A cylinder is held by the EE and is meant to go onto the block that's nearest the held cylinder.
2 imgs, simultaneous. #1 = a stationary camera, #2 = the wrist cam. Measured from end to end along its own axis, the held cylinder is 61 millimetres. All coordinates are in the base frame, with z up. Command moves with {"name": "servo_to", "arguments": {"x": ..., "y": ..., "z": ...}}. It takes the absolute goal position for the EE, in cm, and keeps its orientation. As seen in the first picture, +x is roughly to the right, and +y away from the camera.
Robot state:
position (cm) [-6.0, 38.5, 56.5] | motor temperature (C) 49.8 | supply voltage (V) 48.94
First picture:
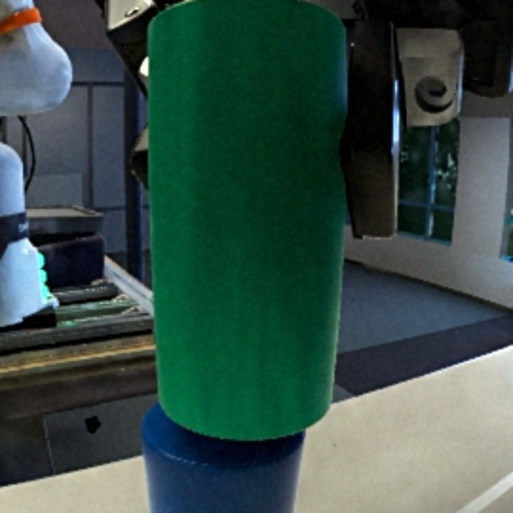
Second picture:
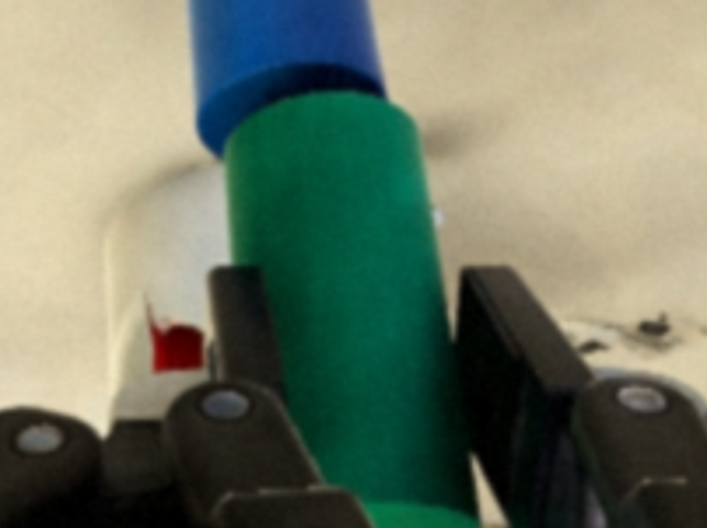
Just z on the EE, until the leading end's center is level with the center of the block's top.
{"name": "servo_to", "arguments": {"x": -6.0, "y": 38.5, "z": 56.0}}

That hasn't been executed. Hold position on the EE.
{"name": "servo_to", "arguments": {"x": -6.0, "y": 38.5, "z": 56.5}}
